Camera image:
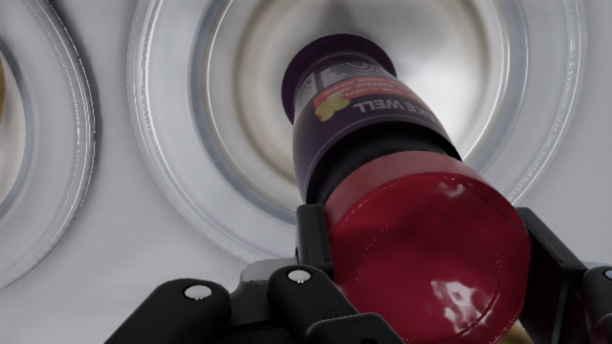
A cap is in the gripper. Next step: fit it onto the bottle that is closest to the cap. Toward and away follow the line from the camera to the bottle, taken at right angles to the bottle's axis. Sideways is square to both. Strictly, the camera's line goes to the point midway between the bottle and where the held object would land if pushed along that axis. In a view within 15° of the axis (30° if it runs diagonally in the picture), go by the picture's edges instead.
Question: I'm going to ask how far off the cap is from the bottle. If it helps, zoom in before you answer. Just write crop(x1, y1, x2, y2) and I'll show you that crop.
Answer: crop(230, 54, 520, 344)
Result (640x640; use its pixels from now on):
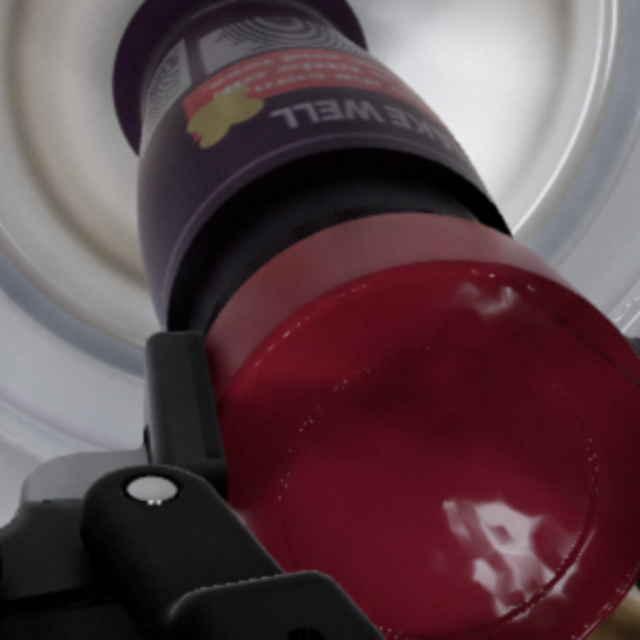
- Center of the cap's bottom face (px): (397, 418)
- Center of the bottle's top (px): (366, 359)
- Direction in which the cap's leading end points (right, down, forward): [-0.05, -0.28, 0.96]
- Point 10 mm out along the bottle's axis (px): (385, 401)
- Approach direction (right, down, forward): [-0.10, -0.44, 0.89]
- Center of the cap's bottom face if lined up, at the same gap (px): (393, 419)
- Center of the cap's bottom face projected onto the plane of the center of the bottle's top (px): (369, 358)

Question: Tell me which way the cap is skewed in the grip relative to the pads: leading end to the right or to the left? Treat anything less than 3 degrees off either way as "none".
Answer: none

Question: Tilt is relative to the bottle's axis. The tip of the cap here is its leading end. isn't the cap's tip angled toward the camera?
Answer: no

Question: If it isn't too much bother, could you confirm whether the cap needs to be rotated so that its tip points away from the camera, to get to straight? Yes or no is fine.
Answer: No
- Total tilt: 10 degrees
